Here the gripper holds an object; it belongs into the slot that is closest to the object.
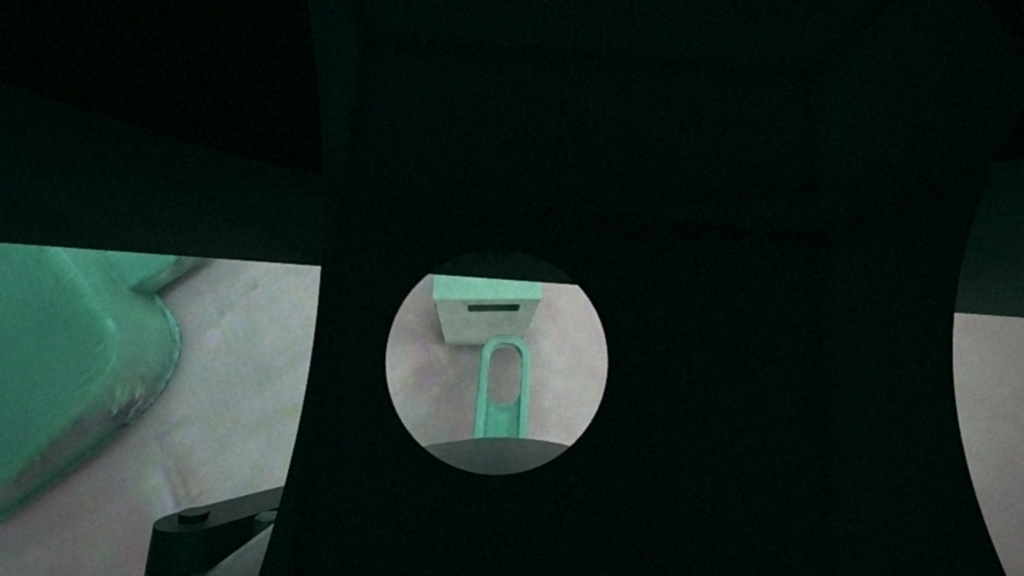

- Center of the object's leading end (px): [506, 336]
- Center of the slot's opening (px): [493, 308]
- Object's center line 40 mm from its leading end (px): [499, 433]
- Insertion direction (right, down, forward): [-0.04, -0.93, 0.35]
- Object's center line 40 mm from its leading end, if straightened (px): [509, 433]
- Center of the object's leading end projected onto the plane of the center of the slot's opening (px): [506, 314]
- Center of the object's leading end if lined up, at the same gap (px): [494, 331]

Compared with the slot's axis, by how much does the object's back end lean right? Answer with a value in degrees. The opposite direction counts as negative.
-5.7

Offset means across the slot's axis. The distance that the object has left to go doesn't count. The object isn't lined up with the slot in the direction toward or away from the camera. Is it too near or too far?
Too far

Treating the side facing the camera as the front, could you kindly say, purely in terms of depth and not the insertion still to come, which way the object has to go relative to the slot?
Toward the front
